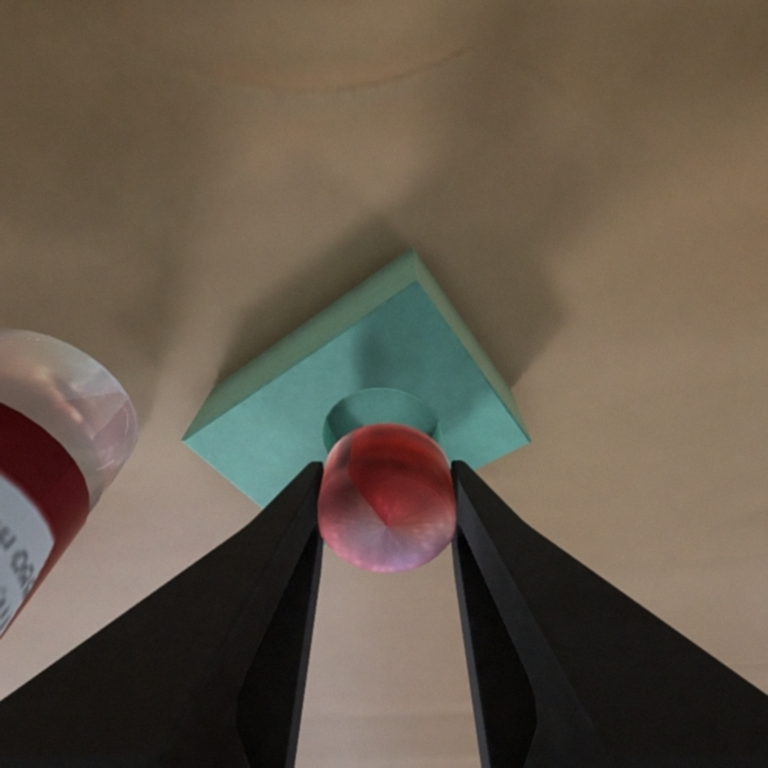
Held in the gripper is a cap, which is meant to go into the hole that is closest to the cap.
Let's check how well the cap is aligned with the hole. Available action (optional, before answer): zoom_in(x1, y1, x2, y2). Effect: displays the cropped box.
zoom_in(290, 350, 530, 590)
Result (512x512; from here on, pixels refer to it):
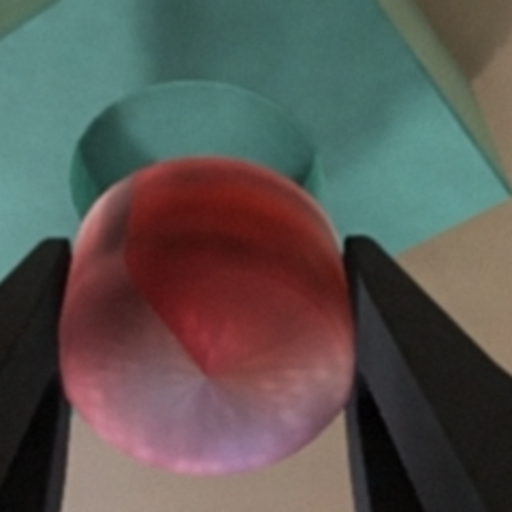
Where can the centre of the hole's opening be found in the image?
(196, 188)
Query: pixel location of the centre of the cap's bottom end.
(208, 271)
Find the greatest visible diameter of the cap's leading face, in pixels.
270
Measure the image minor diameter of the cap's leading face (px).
215
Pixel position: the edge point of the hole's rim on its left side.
(67, 186)
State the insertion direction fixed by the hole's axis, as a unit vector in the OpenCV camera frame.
[0.01, -0.52, 0.85]
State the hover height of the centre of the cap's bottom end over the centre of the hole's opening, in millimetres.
16
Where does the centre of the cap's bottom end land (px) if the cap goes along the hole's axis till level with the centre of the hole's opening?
(209, 187)
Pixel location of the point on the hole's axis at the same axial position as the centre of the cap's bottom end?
(194, 272)
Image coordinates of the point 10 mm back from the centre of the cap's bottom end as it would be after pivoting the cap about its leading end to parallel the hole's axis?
(207, 334)
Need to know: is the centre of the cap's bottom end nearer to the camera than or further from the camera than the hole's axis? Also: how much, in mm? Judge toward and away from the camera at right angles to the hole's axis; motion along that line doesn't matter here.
0 mm
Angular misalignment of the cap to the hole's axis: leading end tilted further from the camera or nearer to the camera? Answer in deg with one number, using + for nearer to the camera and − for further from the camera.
-4
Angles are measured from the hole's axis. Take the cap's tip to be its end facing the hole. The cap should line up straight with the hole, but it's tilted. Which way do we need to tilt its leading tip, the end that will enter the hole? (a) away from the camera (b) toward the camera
b
